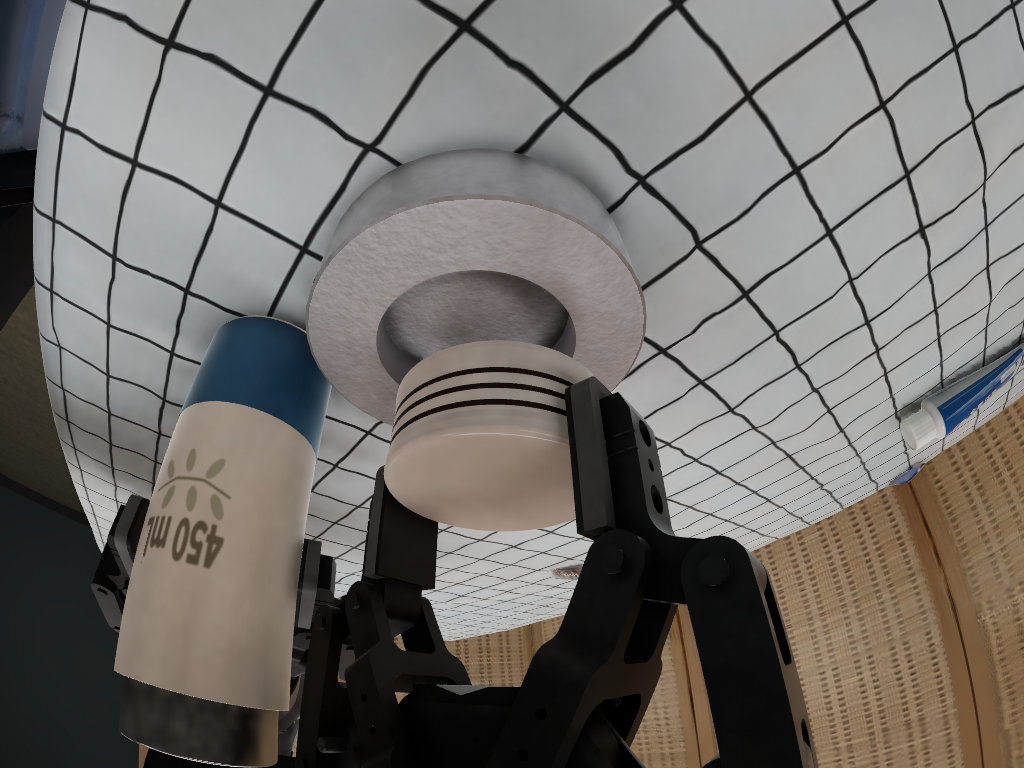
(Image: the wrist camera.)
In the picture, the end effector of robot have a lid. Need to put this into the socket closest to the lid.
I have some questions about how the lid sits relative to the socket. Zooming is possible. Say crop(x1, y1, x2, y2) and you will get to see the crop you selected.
crop(250, 130, 730, 610)
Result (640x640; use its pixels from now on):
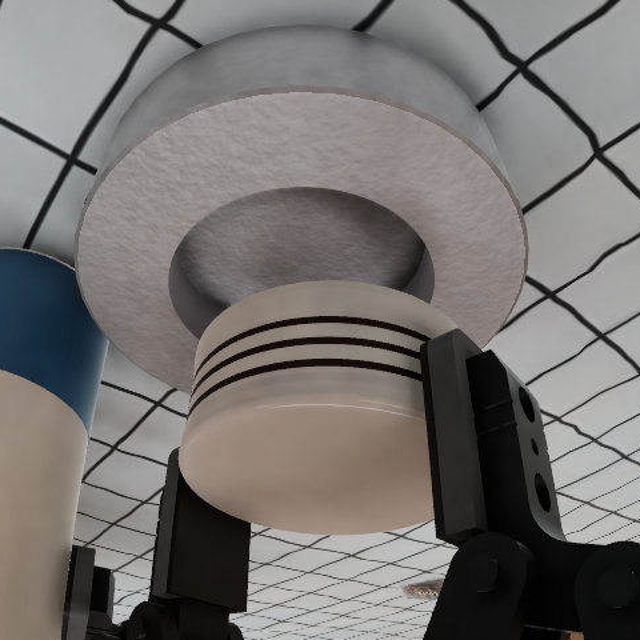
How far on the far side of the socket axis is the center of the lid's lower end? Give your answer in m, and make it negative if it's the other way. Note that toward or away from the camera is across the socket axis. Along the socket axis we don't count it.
+0.0008
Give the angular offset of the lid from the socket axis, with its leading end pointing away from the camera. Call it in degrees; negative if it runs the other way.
0
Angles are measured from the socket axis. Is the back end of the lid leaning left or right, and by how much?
Left, 4°
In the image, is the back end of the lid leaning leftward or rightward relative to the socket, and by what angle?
Leftward, 4°
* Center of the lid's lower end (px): (334, 376)
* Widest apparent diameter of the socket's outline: 266 px
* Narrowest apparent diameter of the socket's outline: 184 px
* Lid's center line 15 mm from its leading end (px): (332, 433)
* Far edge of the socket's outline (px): (306, 372)
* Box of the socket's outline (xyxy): [168, 187, 434, 371]
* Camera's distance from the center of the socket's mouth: 15.7 cm
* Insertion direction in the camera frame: [-0.06, -0.78, 0.63]
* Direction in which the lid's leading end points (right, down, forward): [0.00, -0.78, 0.62]
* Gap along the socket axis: 0.0252 m
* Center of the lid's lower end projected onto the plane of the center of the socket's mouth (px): (329, 295)
